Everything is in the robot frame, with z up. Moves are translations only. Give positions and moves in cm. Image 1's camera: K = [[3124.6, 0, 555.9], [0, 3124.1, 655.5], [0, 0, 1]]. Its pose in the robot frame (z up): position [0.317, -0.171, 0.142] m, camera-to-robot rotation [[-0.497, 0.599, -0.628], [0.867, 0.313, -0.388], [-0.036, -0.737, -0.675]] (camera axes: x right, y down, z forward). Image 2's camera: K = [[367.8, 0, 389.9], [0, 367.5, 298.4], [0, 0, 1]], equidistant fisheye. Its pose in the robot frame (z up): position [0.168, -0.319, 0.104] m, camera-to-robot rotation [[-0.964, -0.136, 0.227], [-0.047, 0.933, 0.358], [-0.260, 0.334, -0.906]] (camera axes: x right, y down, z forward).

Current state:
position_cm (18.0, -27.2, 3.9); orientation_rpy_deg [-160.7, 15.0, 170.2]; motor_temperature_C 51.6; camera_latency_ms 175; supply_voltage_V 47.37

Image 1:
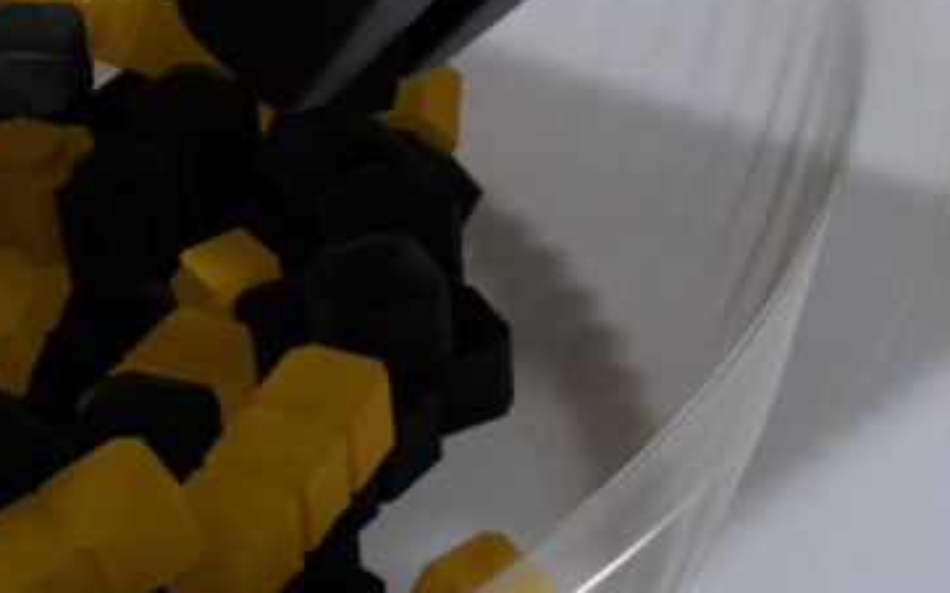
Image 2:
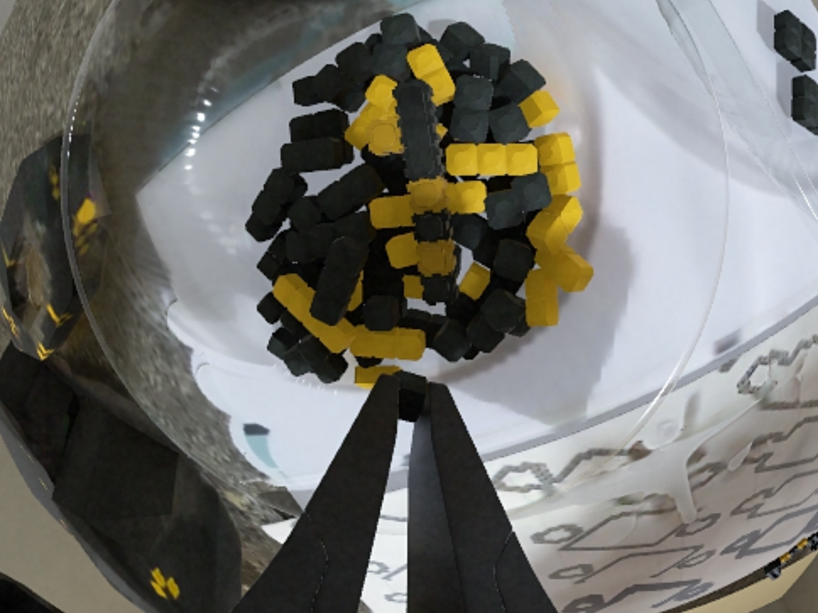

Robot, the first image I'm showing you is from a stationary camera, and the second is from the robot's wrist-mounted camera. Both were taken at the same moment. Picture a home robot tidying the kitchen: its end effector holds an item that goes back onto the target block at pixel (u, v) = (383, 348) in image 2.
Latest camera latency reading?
175 ms

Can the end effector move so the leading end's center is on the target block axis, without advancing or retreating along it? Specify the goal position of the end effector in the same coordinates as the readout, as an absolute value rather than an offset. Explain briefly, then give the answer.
Now at (18.0, -27.2, 3.9)
Move by (1.1, 0.2, 0.0)
x: 18.0 + 1.1 = 19.1
y: -27.2 + 0.2 = -27.0
z: 3.9 + 0.0 = 3.9
Answer: (19.1, -27.0, 3.9)

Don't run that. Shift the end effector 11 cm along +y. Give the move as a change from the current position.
(0.0, 11.0, 0.0)
